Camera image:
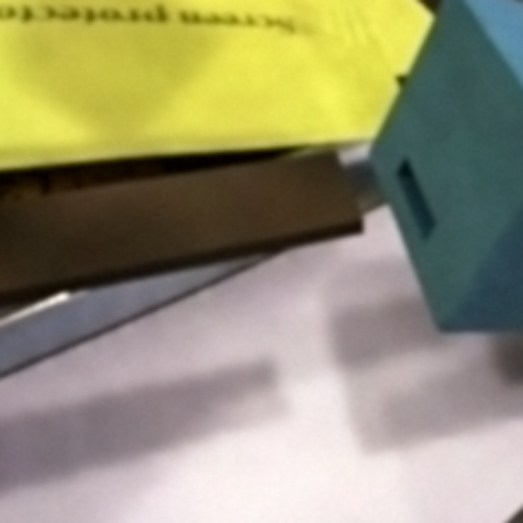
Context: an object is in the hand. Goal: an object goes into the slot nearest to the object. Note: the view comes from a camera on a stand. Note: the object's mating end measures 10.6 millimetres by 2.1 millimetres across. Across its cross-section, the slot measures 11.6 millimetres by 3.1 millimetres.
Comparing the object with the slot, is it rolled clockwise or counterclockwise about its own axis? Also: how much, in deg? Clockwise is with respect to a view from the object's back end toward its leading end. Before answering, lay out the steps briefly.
Across its leading end, its midline runs from (342, 156) to (364, 226)
Matched to the slot, that would run from (342, 157) to (364, 225)
So it's rolled about 2° clockwise
So: 2° clockwise
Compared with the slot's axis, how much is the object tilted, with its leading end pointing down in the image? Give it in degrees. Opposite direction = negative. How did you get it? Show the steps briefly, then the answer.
Leading end at (352, 190)
20 mm back along its center line: (136, 230)
If it were straight, that would be at (135, 165)
The difference has a component of 67.1 px down in the image
At about 11.27 px/mm, that's 67.1 / 11.27 = 6.0 mm
Its back end leans asin(6.0 / 20) = 17° that way, so its leading end points up in the image
So: -17
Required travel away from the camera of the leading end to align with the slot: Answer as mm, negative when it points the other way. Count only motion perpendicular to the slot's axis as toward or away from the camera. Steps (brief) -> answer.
Leading end at (352, 190), slot at (414, 198)
Gap along the axis ≈ 9.4 mm
Pushed straight in, it lands at (431, 199)
Its miss has a component of 16.9 px towards the camera
Scale that way ≈ 4.4 px/mm
Offset = 16.9 / 4.4 = 3.8 mm
So: 3.8
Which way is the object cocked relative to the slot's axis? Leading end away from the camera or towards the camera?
towards
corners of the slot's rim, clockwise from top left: (405, 155), (436, 224), (424, 244), (395, 175)
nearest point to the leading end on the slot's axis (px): (337, 189)
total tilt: 24°
